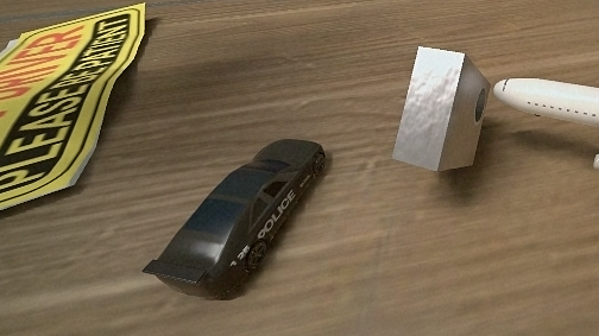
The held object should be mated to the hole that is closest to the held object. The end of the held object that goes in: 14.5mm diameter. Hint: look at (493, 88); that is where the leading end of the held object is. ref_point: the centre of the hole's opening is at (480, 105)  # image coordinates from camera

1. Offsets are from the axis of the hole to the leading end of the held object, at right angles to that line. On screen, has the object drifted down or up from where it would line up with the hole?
Up
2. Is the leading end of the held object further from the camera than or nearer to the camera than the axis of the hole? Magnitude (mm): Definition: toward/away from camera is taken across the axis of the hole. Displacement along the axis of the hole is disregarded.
Can't tell exactly from this view: probably between 5.0 mm nearer and 6.0 mm further. A closer look or another angle would help.
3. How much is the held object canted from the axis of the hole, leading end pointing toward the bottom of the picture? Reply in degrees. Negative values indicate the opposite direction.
0
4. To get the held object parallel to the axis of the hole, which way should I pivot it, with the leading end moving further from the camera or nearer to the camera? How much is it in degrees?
6° nearer
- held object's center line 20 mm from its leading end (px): (536, 96)
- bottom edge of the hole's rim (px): (477, 122)
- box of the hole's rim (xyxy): [475, 87, 485, 122]
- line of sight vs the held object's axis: 73°
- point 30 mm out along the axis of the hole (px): (547, 118)
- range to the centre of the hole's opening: 14.5 cm
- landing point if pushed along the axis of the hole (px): (485, 87)
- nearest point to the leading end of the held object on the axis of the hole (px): (488, 106)
